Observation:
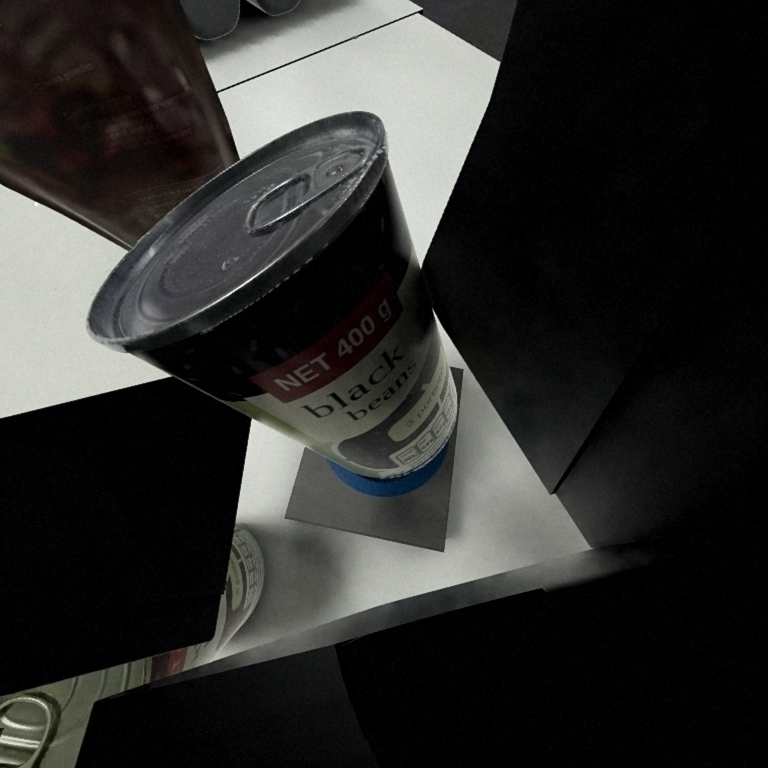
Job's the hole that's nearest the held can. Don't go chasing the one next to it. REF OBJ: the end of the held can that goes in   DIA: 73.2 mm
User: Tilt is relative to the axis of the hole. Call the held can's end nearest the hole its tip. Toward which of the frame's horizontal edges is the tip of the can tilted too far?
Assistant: Toward the bottom edge

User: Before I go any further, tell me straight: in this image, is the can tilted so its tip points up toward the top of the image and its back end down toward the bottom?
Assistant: No

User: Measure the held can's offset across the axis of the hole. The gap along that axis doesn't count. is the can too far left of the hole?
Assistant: yes

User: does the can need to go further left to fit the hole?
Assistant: no

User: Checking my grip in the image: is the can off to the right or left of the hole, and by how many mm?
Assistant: Left, 1.1 mm

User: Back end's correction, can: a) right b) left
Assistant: a

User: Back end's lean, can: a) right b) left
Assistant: b
